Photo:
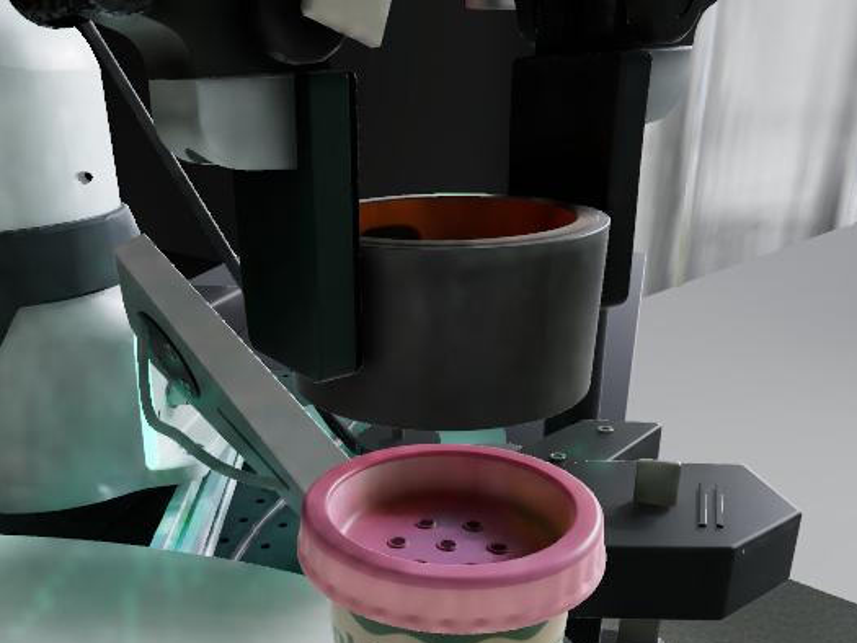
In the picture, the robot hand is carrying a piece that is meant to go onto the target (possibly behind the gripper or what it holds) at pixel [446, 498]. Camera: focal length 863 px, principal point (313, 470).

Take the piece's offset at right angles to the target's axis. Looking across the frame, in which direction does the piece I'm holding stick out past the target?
To the left.
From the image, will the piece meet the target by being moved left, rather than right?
No
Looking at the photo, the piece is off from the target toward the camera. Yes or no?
No
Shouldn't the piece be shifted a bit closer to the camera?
Yes
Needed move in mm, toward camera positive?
3 mm
